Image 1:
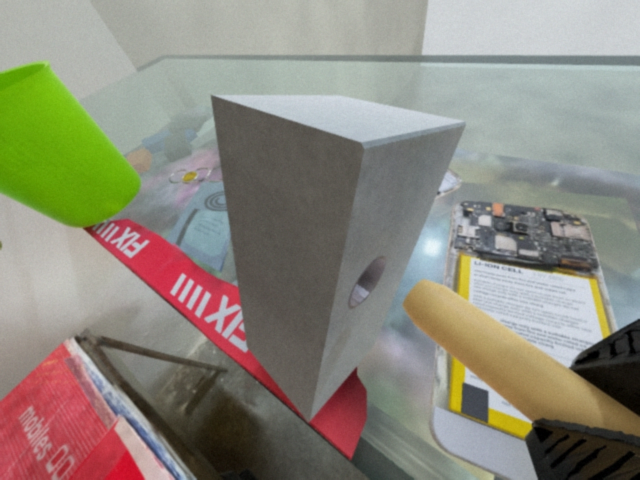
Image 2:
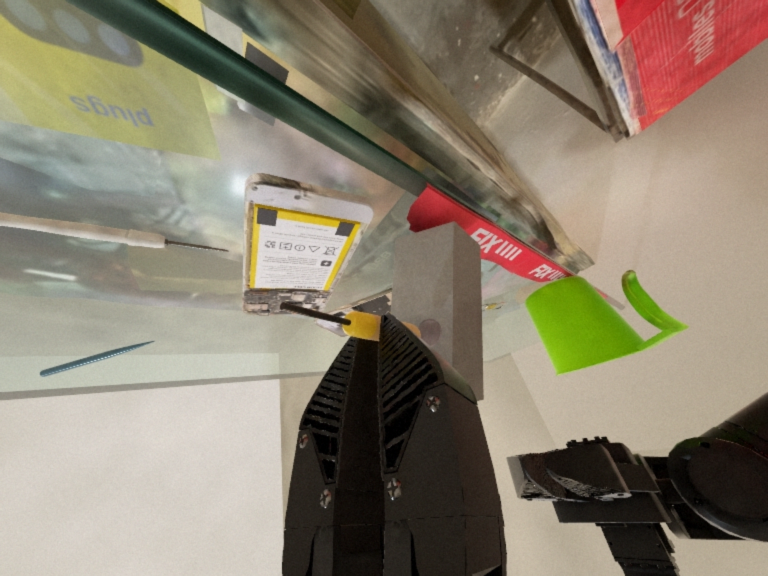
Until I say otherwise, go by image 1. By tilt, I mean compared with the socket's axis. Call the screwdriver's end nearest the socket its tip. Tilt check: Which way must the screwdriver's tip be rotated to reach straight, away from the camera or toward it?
The tip must be rotated 6° toward the camera.

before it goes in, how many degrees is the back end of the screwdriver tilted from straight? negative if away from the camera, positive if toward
+6°

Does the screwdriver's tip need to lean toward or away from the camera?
It needs to lean toward the camera.

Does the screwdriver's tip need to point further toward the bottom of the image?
Yes

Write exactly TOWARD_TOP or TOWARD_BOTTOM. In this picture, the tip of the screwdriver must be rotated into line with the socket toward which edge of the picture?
TOWARD_BOTTOM

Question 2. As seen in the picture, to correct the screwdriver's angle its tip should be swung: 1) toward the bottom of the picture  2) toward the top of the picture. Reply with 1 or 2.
1

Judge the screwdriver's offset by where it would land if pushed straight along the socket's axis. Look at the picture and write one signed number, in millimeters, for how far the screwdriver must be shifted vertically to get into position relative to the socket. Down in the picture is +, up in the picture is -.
+4.7 mm

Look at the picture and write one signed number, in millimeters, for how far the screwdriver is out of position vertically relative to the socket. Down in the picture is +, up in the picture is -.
-4.7 mm

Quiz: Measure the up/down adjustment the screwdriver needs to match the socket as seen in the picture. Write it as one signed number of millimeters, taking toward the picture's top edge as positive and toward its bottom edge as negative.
-4.7 mm
